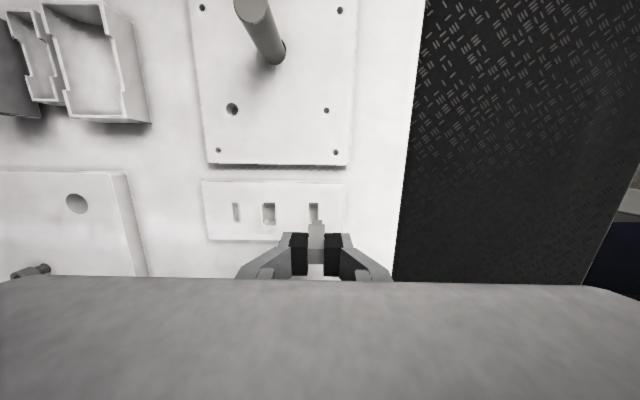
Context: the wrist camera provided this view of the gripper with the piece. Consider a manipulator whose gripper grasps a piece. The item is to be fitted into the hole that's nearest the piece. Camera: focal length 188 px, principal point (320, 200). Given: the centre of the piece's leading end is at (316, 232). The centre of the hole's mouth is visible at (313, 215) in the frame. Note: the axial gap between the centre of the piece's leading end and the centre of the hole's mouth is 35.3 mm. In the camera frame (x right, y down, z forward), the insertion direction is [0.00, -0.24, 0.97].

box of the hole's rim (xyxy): [308, 203, 318, 226]
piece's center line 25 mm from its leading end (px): (315, 255)
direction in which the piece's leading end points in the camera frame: [0.01, -0.33, 0.94]
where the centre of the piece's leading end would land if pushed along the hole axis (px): (317, 215)
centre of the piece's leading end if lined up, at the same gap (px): (311, 232)
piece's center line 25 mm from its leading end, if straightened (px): (316, 252)
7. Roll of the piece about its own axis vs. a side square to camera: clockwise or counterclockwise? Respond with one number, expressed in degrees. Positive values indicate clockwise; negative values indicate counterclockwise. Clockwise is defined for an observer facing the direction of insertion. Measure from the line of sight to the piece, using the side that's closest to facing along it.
-2
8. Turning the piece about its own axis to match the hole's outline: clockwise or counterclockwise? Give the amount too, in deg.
0°
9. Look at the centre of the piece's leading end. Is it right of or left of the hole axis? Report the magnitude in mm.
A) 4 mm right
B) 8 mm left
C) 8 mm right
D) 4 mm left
A
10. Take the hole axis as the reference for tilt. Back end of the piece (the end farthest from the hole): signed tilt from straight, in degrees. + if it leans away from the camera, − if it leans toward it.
5°
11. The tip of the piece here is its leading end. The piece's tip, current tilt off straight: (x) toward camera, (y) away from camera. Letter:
x
